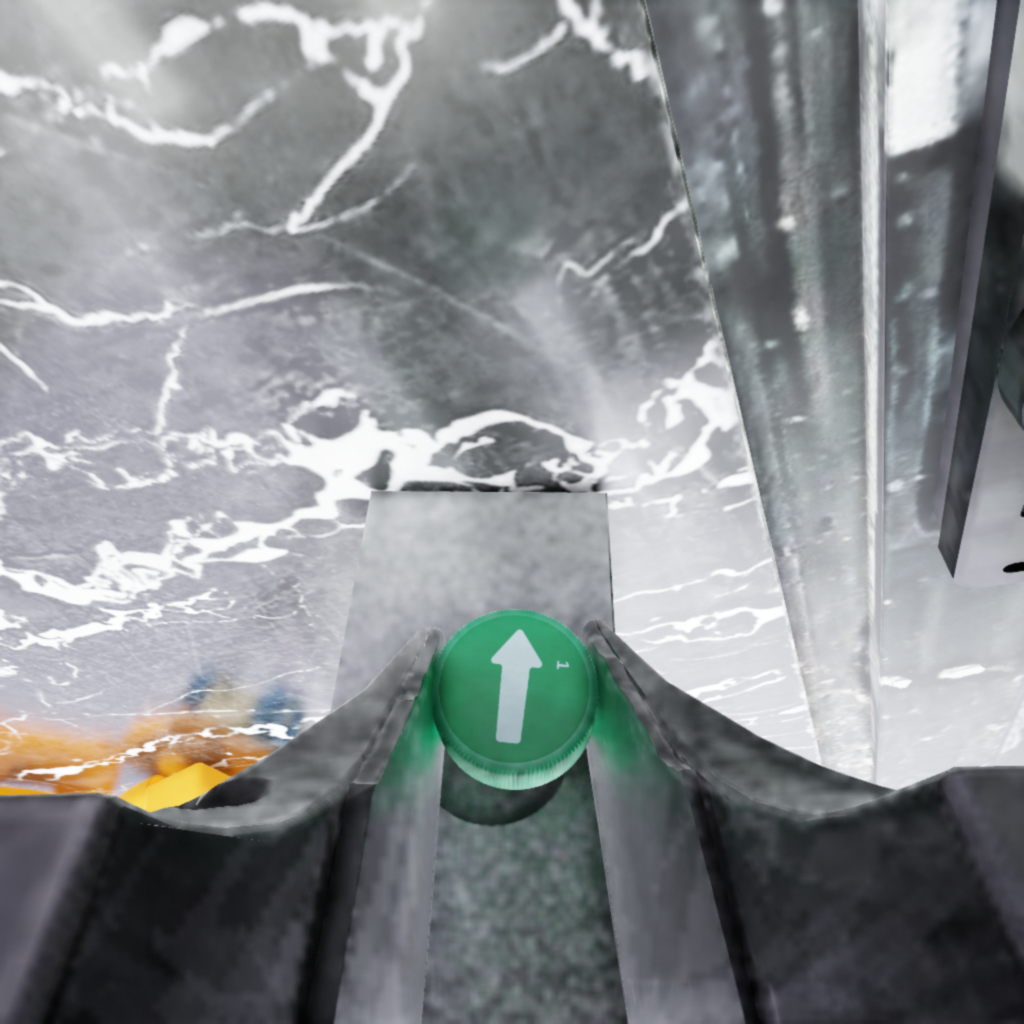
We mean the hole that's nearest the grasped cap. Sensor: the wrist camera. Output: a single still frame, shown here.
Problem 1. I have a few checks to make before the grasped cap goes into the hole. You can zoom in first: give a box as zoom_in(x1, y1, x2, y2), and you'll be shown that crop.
zoom_in(260, 490, 640, 870)
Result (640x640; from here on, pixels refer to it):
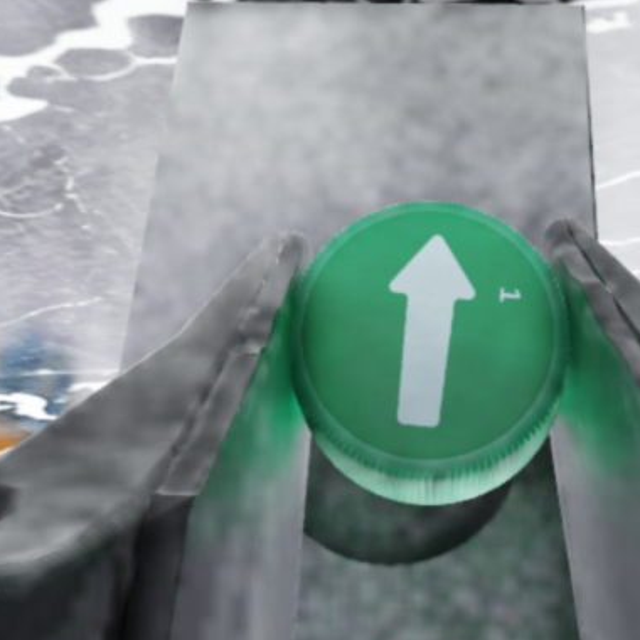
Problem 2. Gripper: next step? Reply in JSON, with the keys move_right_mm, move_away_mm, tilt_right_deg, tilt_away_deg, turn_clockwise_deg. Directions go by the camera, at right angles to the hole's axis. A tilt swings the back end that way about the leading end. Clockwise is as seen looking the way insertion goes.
{"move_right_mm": -5.1, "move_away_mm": 0.0, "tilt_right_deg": 0, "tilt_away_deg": 5, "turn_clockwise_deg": 0}
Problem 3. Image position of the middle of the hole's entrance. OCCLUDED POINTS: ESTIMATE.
(392, 426)
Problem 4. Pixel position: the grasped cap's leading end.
(429, 364)
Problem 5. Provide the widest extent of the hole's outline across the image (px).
264 px
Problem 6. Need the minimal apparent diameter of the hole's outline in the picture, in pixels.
257 px
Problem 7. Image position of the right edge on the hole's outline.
(522, 411)
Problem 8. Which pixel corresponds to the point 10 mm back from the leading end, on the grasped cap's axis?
(428, 337)
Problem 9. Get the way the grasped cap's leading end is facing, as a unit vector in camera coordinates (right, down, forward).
[0.02, 0.51, 0.86]
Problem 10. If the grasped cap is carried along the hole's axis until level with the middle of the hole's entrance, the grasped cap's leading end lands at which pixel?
(433, 422)
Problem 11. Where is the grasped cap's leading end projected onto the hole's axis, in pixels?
(384, 368)
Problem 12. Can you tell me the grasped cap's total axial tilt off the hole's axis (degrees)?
5 degrees
